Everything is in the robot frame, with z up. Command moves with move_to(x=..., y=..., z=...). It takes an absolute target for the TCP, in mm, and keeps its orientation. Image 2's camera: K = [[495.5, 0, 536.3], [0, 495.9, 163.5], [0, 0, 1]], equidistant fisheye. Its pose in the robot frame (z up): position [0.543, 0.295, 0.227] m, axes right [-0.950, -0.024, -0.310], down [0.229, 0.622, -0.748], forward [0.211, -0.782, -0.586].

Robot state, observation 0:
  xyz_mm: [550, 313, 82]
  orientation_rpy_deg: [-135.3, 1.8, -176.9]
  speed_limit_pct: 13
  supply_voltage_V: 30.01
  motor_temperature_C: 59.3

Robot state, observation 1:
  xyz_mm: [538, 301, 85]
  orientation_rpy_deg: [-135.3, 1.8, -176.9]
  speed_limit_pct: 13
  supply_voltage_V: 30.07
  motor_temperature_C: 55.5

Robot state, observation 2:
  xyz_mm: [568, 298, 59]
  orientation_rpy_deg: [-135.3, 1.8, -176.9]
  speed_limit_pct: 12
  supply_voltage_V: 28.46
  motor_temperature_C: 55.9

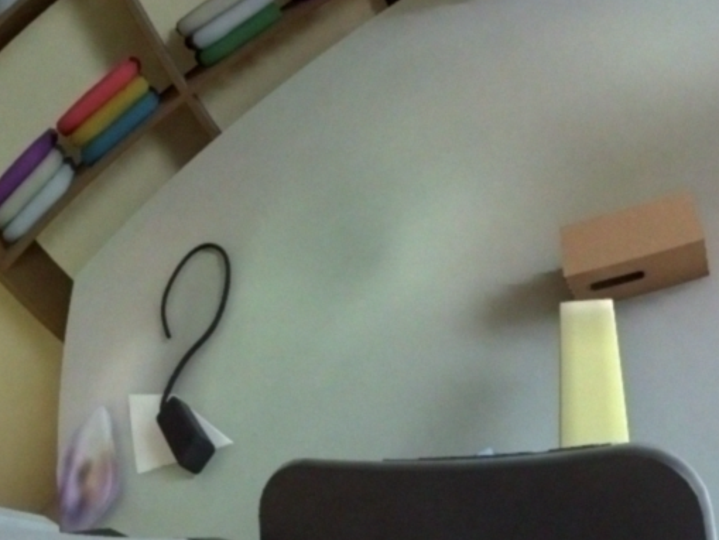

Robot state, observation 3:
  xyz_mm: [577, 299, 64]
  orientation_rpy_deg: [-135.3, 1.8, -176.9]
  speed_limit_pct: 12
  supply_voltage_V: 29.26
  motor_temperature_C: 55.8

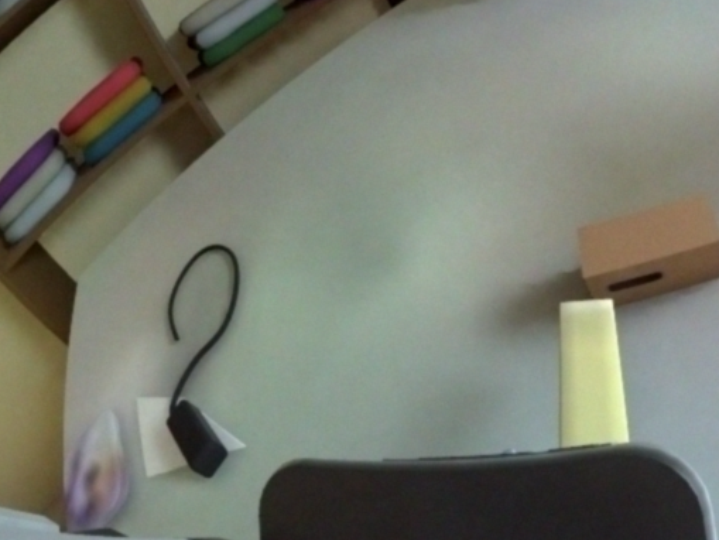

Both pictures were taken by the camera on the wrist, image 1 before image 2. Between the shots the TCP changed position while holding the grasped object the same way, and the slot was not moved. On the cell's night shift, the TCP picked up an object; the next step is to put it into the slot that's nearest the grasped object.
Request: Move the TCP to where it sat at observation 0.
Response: move_to(x=550, y=313, z=82)

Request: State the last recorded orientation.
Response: [-135.3, 1.8, -176.9]
